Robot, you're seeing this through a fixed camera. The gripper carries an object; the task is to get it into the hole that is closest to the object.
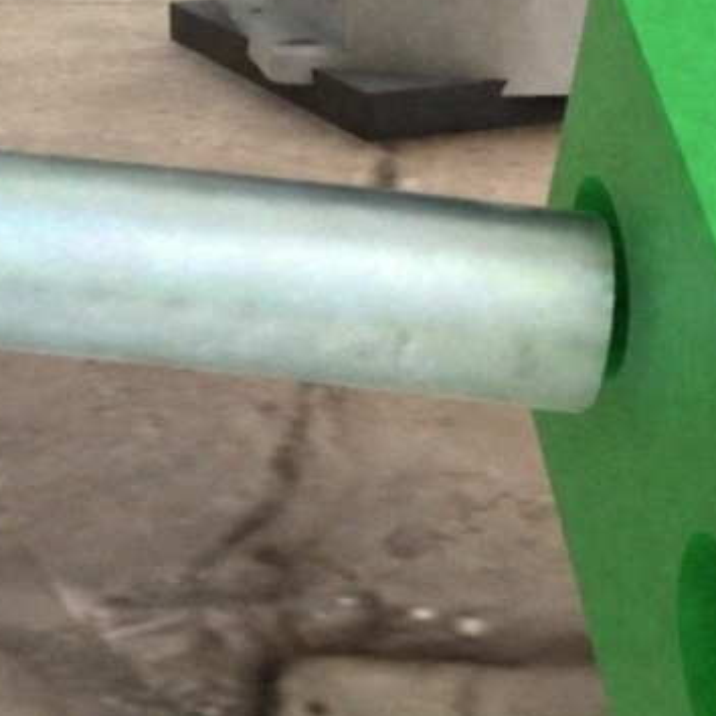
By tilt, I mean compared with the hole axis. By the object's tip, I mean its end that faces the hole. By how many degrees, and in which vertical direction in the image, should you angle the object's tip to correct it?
8° up

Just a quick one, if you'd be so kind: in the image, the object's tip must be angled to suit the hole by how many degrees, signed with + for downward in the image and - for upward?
-8°

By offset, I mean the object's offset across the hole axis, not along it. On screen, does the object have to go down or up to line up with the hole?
Up

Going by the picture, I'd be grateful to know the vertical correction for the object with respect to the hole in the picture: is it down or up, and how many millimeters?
Up, 4 mm

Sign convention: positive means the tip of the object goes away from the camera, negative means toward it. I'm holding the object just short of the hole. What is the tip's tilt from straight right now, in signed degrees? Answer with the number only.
-3

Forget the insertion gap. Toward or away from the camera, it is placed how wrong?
Too much toward the camera

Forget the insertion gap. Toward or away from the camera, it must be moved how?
Away from the camera
